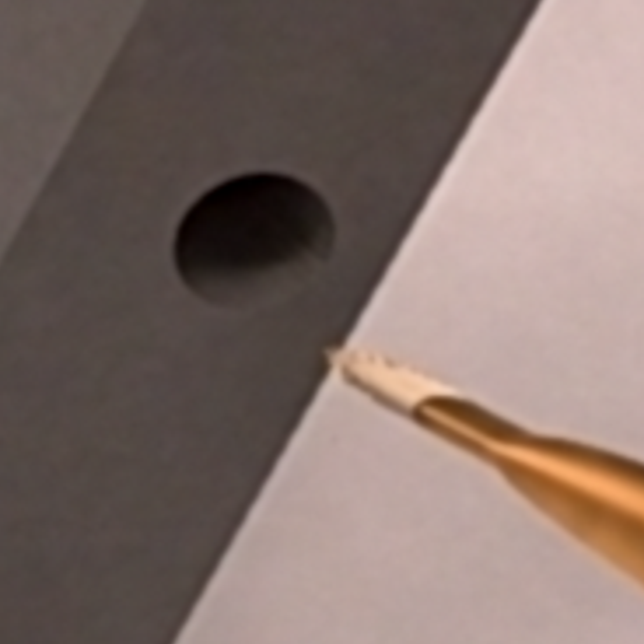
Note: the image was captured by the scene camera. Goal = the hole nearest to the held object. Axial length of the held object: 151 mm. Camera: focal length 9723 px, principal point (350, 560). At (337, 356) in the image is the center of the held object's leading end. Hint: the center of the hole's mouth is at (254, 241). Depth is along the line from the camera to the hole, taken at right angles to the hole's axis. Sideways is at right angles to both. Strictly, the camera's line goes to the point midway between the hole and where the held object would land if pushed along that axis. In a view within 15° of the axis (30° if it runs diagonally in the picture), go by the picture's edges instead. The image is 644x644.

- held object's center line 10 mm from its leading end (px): (477, 431)
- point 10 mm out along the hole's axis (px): (358, 337)
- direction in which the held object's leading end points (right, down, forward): [-0.72, -0.40, 0.56]
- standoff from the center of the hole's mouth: 13.1 mm
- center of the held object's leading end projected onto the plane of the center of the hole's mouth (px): (201, 229)
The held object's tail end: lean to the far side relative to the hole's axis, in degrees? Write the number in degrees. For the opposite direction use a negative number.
5
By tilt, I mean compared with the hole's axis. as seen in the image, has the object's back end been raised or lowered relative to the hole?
it's been raised.
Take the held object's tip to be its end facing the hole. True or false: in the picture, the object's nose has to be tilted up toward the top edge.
True
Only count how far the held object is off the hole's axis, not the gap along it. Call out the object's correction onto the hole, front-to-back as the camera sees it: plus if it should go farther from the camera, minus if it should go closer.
+3.8 mm
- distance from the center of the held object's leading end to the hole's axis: 4.1 mm
